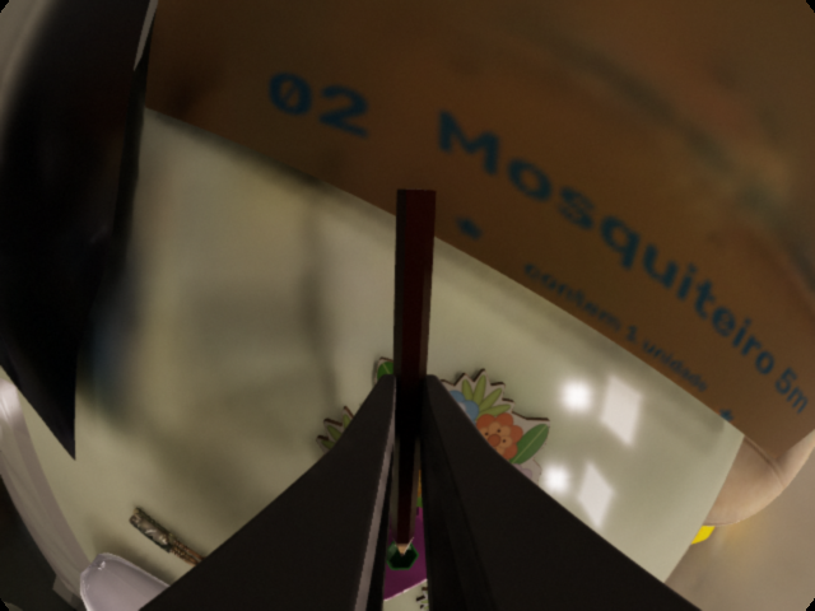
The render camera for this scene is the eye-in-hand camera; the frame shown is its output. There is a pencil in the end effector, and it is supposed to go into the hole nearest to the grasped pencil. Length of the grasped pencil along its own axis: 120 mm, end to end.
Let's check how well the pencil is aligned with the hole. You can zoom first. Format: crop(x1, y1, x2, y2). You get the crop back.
crop(350, 481, 480, 611)
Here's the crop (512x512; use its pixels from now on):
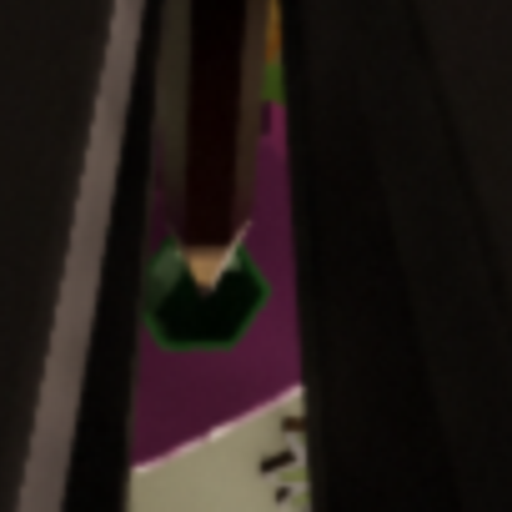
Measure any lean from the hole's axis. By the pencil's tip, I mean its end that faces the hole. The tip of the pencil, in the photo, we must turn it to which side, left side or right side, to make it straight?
right
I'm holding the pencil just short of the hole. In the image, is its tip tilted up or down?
Down
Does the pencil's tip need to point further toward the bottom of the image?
No
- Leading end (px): (204, 295)
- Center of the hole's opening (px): (199, 293)
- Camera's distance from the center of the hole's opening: 13.8 cm
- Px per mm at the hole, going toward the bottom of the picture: 9.8
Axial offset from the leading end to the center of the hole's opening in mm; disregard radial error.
Can't tell exactly when looking along the axis: probably 0 to 4 mm. A look from the side would settle it.
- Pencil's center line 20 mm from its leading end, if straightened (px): (189, 272)
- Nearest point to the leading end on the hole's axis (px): (199, 292)
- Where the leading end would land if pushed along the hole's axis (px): (204, 296)
